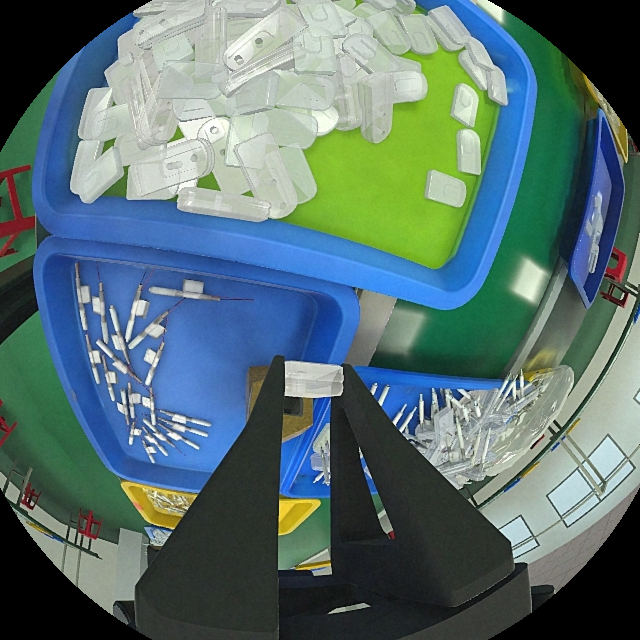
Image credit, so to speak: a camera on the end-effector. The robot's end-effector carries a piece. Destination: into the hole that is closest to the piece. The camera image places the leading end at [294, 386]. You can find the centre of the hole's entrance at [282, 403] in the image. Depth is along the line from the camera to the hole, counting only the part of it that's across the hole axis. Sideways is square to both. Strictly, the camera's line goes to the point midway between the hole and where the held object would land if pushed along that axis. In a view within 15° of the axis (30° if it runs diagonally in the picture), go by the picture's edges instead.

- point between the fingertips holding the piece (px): [309, 368]
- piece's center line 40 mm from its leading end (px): [309, 380]
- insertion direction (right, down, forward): [-0.31, 0.60, 0.74]
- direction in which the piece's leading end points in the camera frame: [-0.24, 0.32, 0.92]
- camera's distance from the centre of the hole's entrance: 16.2 cm
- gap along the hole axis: 36.0 mm
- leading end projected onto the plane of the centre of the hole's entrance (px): [281, 407]
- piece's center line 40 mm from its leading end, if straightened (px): [318, 346]
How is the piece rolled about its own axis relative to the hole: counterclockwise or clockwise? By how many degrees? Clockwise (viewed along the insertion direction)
counterclockwise, 2°
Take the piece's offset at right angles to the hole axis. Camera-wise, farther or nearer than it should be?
Nearer
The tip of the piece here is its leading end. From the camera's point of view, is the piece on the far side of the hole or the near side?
The near side
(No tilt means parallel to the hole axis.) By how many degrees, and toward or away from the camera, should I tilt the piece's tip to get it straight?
19 degrees, toward the camera.
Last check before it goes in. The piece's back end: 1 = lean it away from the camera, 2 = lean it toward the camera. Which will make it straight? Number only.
1
